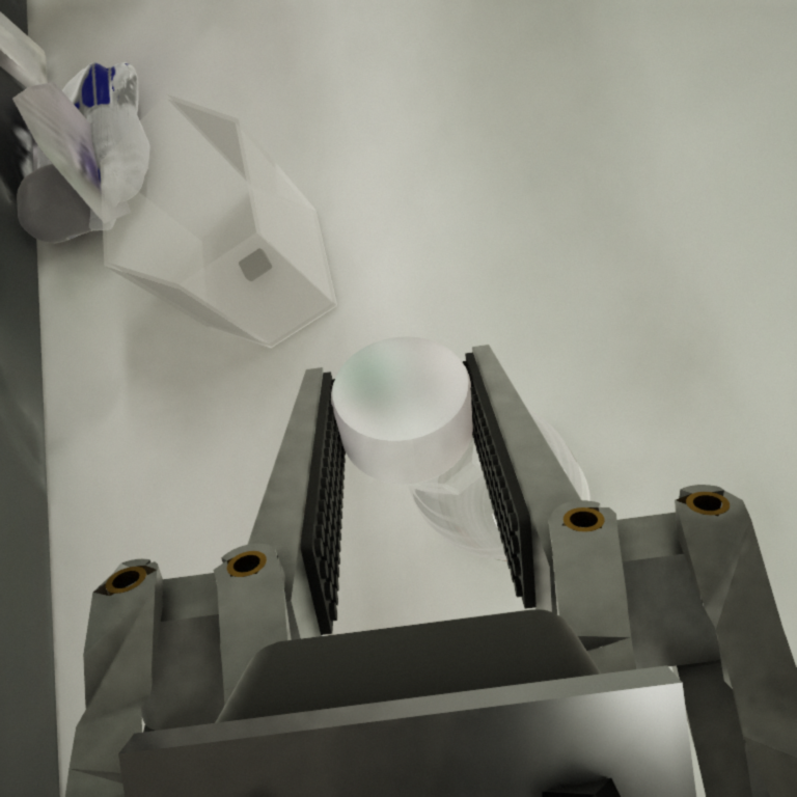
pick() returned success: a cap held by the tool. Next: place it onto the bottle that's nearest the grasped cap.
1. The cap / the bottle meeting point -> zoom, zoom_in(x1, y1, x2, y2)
zoom_in(320, 320, 530, 530)
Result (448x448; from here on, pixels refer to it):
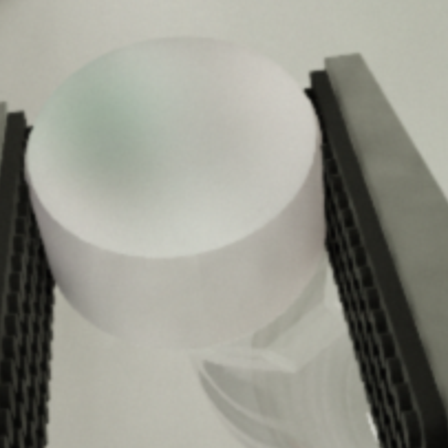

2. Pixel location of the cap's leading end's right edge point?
[324, 246]

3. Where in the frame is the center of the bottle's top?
[237, 255]

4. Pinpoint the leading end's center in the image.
[186, 240]

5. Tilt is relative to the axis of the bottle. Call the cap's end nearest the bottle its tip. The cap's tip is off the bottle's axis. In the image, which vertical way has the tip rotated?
Down

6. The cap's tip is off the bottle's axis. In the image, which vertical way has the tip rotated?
Down

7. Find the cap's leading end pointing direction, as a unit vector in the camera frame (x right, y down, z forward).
[0.10, 0.64, 0.76]

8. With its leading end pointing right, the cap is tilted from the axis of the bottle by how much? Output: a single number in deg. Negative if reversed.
-9.4

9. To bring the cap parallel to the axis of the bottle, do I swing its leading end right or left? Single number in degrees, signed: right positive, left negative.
+9.4

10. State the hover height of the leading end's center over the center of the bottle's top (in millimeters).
12.0 mm

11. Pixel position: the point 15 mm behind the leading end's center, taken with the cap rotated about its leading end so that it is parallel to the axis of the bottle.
[148, 215]

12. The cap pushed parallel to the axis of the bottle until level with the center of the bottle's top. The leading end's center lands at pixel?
[213, 257]

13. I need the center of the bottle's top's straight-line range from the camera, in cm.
19.6 cm

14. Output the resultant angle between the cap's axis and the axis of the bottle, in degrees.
27.8°
